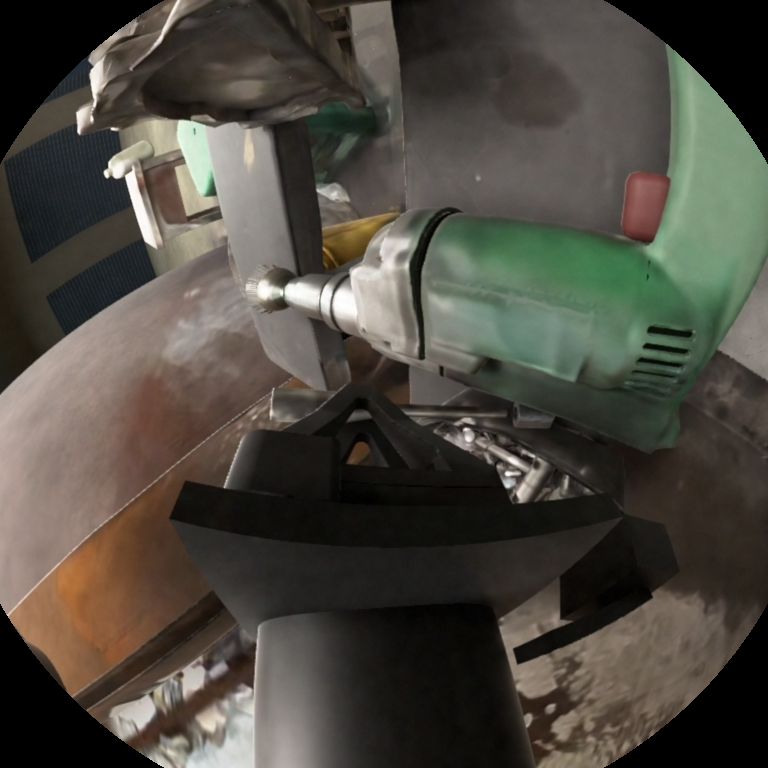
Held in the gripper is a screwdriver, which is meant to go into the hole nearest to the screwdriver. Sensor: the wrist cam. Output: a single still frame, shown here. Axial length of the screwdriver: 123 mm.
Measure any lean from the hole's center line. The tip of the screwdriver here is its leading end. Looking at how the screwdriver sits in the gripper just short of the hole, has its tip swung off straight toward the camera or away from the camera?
Its tip has swung 26° away from the camera.

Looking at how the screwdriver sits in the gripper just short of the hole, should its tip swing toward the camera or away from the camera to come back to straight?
Its tip should swing 26° toward the camera.

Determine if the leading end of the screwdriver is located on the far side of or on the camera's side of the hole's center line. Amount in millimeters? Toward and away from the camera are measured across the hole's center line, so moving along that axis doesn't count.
Unclear from this view: probably between 7.0 mm to the camera's side and 4.0 mm to the far side. A closer look or another angle would help.

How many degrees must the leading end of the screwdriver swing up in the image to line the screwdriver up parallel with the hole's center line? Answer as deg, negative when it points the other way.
-1

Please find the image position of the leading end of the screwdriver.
[508, 412]

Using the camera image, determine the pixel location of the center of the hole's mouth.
[515, 413]

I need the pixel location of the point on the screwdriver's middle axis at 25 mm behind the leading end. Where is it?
[471, 411]

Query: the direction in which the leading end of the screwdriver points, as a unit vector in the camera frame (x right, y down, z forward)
[0.96, 0.06, 0.26]

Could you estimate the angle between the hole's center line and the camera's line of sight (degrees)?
76

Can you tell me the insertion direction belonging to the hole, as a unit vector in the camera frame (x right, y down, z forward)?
[0.98, 0.04, -0.19]

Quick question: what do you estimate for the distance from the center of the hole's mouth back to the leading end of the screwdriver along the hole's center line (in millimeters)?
4.0

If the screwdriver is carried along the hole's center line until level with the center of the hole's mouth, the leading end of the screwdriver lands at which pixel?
[515, 412]

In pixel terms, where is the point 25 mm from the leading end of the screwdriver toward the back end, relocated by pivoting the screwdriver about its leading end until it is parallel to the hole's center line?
[465, 410]
